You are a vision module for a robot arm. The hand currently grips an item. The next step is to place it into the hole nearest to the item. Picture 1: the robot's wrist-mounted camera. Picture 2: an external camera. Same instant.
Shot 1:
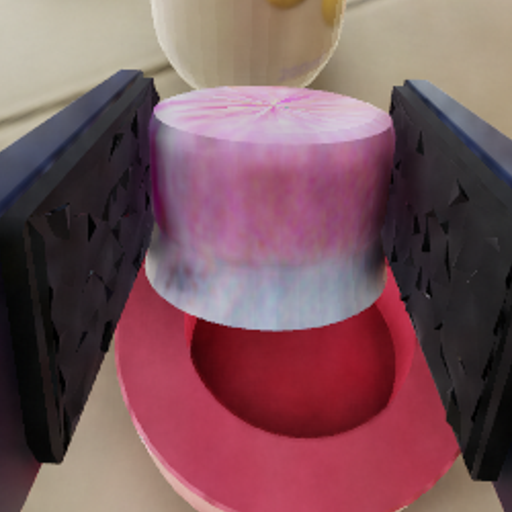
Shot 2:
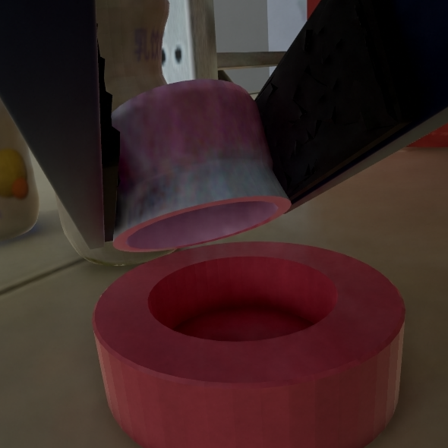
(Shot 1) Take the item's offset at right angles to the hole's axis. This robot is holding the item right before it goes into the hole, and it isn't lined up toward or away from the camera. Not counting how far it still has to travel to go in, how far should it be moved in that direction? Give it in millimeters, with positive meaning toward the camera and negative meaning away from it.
+1.7 mm
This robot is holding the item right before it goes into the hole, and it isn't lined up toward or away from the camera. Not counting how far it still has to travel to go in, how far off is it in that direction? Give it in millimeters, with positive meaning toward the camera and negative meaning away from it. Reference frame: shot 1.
-1.7 mm
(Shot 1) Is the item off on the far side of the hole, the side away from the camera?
Yes
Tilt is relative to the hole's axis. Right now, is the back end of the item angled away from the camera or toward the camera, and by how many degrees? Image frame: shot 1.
Away from the camera, 30.2 degrees
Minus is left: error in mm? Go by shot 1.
-7.0 mm
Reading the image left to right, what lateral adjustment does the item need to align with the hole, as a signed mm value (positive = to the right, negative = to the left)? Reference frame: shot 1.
+7.0 mm
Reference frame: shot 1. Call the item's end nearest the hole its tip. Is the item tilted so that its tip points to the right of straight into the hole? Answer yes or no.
yes
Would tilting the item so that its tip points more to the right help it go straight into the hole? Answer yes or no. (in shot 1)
no
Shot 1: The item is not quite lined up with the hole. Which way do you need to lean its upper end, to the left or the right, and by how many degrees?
To the right, 3.5°
